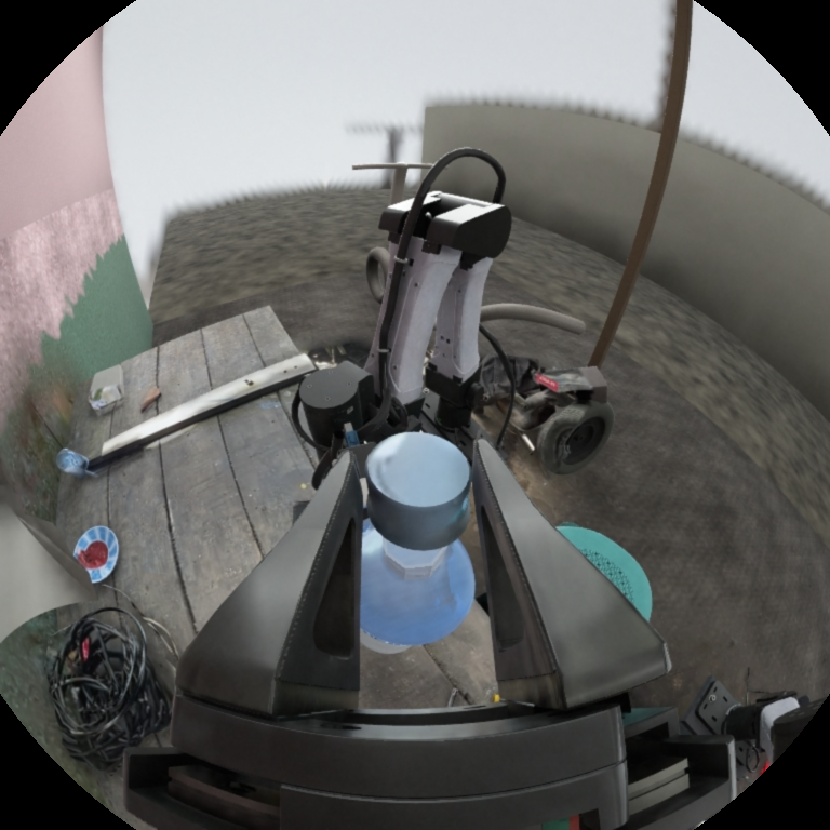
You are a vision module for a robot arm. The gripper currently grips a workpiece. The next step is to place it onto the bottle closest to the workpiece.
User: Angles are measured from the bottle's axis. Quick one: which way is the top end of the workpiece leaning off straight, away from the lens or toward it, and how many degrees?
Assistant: Away from the lens, 5°
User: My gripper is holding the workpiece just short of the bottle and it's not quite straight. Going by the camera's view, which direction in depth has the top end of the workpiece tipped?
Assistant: Away from the camera
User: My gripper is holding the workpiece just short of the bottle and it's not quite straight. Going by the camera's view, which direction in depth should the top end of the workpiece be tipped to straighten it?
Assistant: Toward the camera
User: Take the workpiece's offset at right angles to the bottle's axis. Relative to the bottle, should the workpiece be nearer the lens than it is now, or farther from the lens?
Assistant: Farther
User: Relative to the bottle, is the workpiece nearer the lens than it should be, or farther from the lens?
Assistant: Nearer
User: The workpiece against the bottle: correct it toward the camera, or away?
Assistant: away
